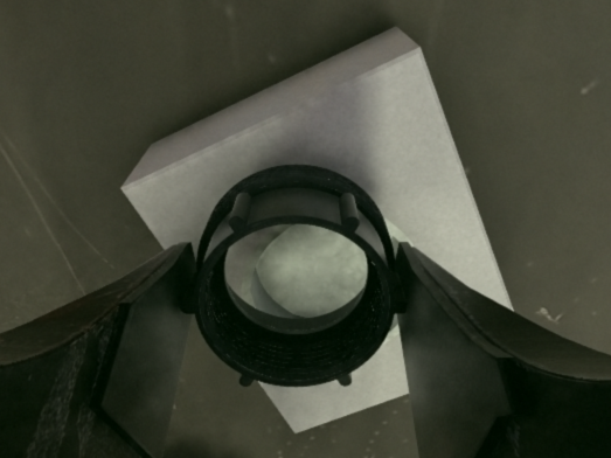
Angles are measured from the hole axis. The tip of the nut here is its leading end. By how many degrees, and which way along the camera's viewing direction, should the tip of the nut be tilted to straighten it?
4° toward the camera
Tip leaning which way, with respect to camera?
Away from the camera.
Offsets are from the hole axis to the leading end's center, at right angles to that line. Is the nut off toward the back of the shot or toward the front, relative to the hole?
Toward the front
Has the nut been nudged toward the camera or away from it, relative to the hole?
Toward it
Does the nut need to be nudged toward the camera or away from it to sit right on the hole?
Away from it
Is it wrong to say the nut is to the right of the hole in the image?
Yes
